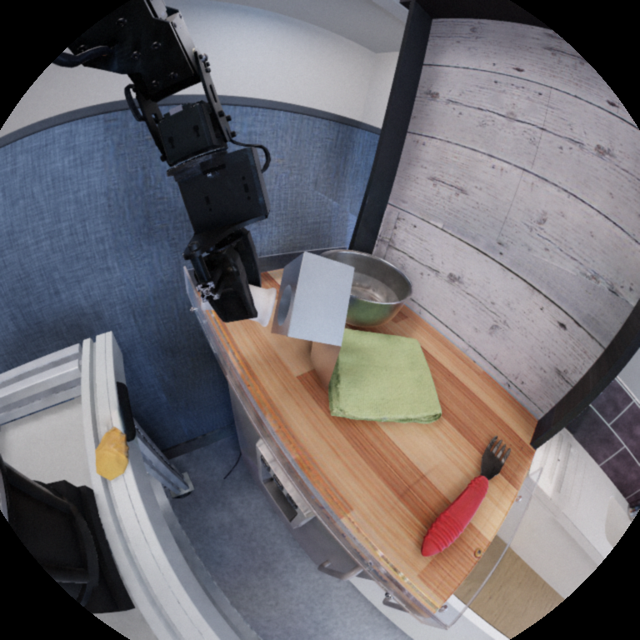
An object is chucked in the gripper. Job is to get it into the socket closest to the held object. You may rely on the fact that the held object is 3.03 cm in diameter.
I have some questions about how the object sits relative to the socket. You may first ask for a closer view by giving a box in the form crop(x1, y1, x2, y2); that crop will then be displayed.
crop(230, 250, 330, 350)
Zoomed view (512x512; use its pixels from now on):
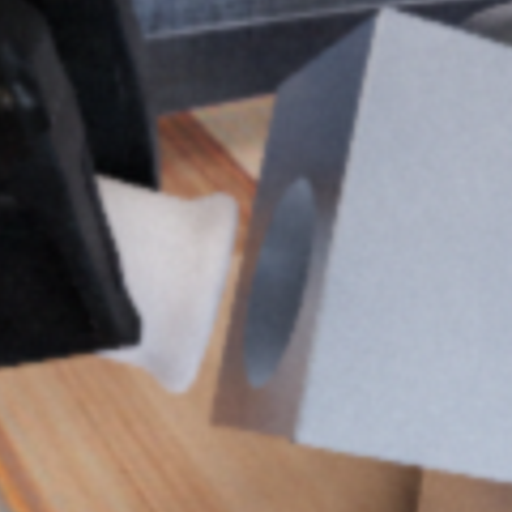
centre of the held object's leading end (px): (210, 296)
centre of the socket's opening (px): (277, 282)
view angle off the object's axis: 83°
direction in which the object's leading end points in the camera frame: [0.92, 0.25, 0.31]
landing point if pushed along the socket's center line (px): (262, 307)

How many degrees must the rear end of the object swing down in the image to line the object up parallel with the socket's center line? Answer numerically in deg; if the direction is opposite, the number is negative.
+3

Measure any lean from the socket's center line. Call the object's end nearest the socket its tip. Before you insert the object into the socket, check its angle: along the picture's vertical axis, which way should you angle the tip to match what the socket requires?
Up

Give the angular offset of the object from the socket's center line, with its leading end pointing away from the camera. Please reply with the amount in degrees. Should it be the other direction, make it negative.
-5

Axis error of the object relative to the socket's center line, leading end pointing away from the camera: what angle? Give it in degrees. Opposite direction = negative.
-5

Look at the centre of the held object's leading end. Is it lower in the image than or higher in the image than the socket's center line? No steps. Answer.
lower

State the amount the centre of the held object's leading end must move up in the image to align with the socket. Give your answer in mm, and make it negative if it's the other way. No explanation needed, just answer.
+4.1

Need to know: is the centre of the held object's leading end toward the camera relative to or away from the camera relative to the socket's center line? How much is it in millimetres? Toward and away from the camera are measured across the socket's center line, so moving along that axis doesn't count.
Hard to tell from this view: probably between 2.0 mm away and 13.0 mm away. A closer look or another angle would help.
